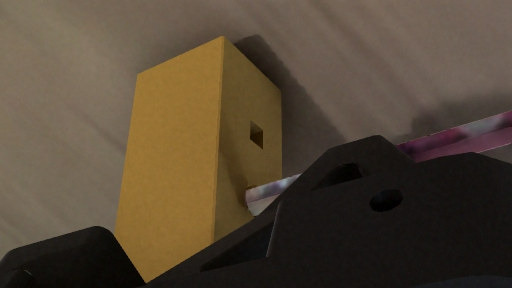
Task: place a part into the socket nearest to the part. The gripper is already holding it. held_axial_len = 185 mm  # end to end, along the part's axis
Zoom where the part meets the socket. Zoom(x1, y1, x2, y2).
zoom(190, 150, 290, 250)
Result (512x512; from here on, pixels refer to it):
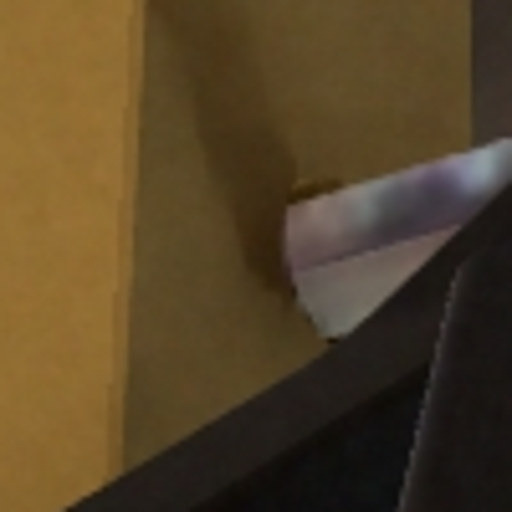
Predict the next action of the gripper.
Swing the part's back end 9 degrees closer to the camera, pivoting on its leading end. Shift the part 4.7 mm farther from the camera. Then guide it straight in.
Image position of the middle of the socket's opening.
(336, 263)
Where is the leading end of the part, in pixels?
(307, 271)
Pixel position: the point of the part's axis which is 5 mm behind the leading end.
(398, 245)
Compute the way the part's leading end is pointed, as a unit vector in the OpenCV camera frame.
[-0.90, 0.29, 0.32]
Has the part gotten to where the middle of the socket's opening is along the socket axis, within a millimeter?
yes
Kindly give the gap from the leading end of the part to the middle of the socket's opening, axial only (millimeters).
1.0 mm
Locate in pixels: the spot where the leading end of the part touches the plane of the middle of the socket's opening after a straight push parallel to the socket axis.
(291, 276)
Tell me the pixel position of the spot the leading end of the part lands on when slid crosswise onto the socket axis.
(352, 258)
